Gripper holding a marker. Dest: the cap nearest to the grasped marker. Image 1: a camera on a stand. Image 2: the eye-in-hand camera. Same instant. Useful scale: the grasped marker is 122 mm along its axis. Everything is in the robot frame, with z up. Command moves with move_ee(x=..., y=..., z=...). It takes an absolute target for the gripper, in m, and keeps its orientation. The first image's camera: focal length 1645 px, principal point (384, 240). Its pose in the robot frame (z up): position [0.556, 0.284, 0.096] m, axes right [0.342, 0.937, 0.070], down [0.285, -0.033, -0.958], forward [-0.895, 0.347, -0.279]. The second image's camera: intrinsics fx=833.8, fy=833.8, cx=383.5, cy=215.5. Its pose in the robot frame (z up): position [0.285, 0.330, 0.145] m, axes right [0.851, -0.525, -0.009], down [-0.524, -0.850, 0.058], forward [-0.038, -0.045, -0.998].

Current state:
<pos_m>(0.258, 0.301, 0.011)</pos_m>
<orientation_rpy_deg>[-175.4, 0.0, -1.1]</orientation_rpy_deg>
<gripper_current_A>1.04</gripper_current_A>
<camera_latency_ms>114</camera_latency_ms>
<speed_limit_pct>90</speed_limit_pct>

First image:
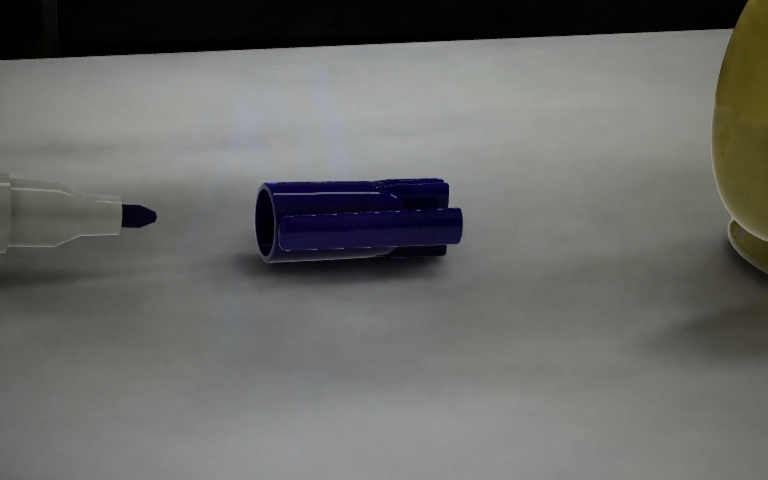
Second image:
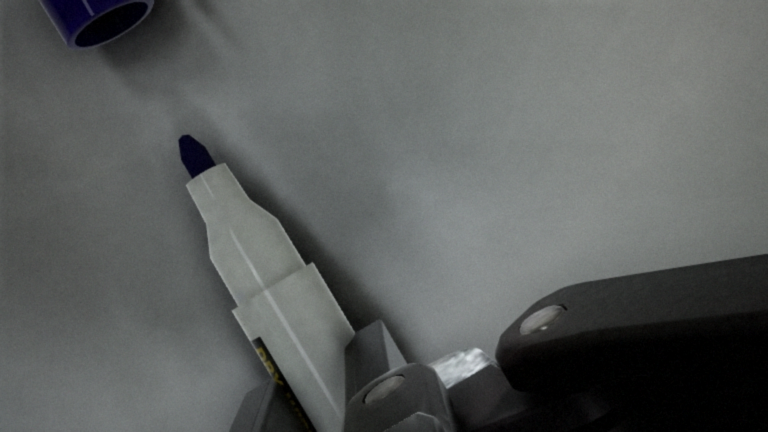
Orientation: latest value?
[-175.4, 0.0, -1.1]
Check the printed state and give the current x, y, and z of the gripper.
(0.258, 0.301, 0.011)
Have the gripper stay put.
move_ee(x=0.258, y=0.301, z=0.011)
